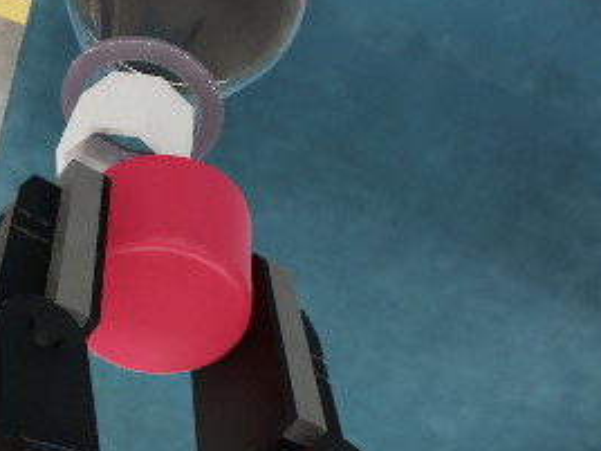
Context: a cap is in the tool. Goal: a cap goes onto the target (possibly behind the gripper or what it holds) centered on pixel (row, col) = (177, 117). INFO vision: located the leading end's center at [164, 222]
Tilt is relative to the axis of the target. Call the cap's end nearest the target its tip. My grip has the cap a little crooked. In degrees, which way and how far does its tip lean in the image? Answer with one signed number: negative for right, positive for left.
7°
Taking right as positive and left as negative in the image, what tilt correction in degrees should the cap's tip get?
7°
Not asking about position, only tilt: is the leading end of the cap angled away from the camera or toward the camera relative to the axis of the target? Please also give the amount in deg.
2 degrees away
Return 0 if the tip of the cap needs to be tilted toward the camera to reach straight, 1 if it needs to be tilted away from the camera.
0
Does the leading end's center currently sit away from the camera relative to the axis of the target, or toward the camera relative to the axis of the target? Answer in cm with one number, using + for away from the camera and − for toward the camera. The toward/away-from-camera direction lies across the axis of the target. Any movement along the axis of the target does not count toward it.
-0.36
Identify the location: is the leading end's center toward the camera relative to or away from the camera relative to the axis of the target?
Toward
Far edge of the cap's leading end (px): [144, 283]
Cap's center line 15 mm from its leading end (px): [158, 287]
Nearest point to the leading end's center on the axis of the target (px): [102, 219]
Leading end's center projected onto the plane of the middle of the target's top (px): [175, 180]
